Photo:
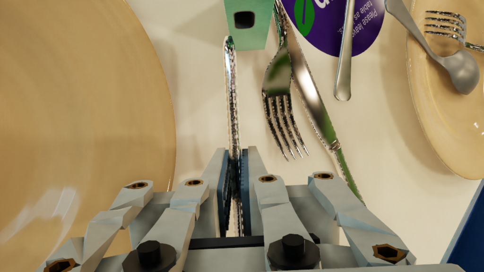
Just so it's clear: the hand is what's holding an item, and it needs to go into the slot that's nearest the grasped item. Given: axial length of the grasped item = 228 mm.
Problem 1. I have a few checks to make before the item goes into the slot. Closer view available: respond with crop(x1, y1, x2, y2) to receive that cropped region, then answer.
crop(120, 0, 330, 210)
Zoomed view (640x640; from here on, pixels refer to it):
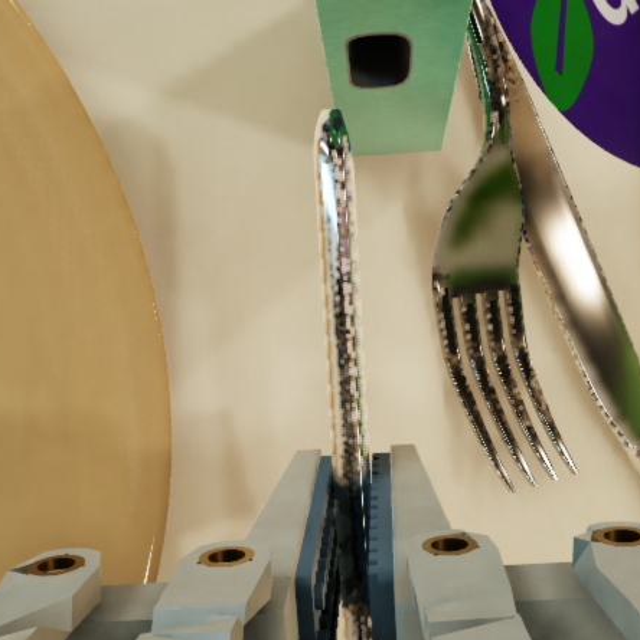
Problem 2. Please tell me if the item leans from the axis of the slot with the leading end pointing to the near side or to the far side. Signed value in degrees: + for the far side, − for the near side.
-1
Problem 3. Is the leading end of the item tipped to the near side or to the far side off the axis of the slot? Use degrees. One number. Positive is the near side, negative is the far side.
1
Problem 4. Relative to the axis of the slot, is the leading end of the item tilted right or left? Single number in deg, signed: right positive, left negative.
1
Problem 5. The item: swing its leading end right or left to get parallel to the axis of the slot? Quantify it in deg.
left, 1 degree
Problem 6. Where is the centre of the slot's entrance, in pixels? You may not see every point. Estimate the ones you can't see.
(379, 62)
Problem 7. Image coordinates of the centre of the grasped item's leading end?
(332, 115)
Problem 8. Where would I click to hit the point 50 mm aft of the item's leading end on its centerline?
(348, 434)
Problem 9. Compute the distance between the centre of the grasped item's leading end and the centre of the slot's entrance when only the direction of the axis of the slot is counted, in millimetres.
7.0 mm
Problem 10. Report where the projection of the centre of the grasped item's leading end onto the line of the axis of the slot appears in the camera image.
(382, 107)
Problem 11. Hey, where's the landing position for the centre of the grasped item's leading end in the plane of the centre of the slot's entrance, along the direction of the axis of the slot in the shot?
(329, 70)
